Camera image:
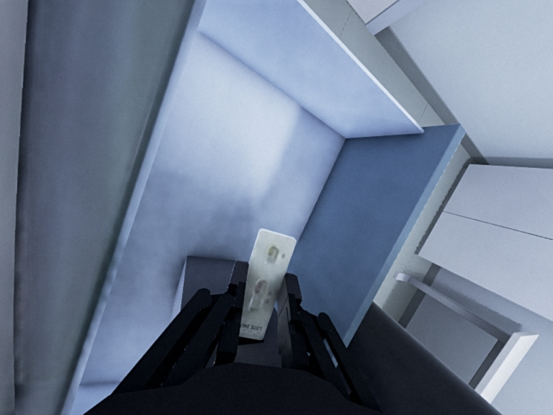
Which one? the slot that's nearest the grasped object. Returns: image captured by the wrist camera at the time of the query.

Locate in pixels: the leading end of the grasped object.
(245,334)
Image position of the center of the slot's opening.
(244,338)
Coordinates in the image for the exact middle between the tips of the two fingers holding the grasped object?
(263,275)
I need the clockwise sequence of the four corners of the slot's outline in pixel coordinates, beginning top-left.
(223,334), (260,331), (264,342), (224,346)
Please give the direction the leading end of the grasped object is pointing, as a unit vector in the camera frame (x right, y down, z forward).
[-0.31, 0.95, 0.10]
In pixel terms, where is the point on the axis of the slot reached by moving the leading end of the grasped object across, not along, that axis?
(245,334)
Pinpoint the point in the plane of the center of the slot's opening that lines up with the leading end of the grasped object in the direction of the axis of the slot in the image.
(243,338)
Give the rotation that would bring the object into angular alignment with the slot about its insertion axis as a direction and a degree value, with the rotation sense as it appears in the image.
anticlockwise 17 deg
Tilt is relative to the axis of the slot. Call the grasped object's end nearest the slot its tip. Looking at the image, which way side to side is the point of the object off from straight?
Right
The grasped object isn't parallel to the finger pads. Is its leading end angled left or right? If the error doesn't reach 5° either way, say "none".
none
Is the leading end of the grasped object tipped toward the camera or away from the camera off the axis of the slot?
toward
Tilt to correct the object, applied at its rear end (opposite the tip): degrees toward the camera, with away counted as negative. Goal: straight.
4°
